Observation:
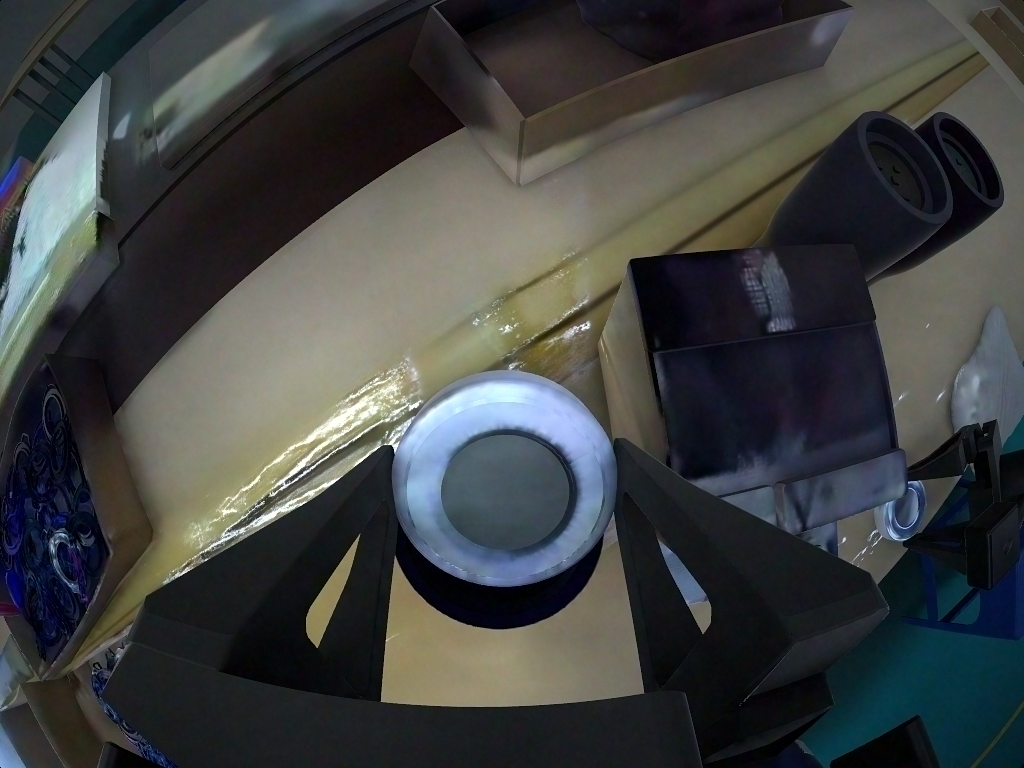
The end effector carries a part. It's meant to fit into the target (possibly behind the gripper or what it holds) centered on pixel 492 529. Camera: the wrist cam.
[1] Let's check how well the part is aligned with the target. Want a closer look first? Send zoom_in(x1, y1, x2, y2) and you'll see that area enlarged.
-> zoom_in(200, 190, 710, 700)
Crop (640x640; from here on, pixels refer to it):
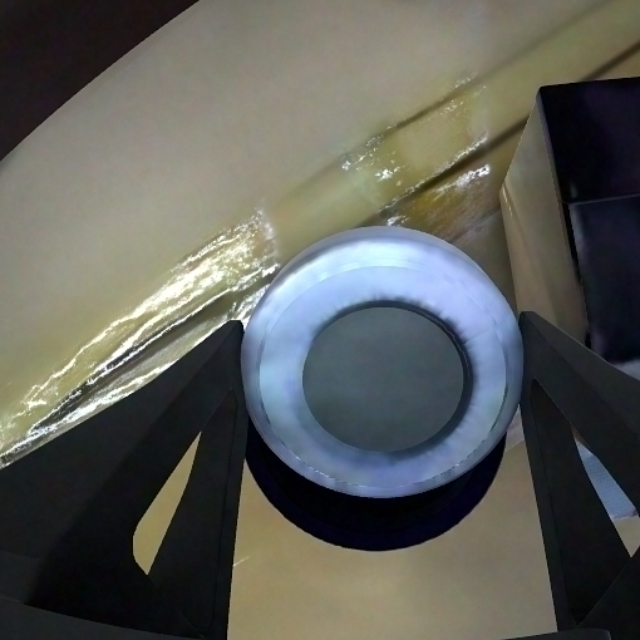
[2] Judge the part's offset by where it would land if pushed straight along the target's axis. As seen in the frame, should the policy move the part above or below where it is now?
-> Below
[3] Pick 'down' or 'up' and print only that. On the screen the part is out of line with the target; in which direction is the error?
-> up
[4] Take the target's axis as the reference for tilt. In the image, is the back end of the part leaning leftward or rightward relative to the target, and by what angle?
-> Rightward, 6.8°
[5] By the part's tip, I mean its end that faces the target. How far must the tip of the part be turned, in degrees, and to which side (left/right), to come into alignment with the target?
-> 6.8 degrees, right
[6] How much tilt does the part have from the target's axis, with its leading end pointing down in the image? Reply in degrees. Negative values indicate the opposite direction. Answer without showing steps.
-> -19.5
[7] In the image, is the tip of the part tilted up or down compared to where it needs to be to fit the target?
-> up
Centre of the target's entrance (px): (367, 426)
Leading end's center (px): (382, 356)
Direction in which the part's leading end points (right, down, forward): [-0.03, -0.19, 0.98]
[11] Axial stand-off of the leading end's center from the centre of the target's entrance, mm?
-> Unclear from nearly end-on: roughly 9 to 25 mm. A side view would help.
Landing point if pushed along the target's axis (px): (390, 352)
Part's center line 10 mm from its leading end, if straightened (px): (376, 359)
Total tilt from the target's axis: 20.7°
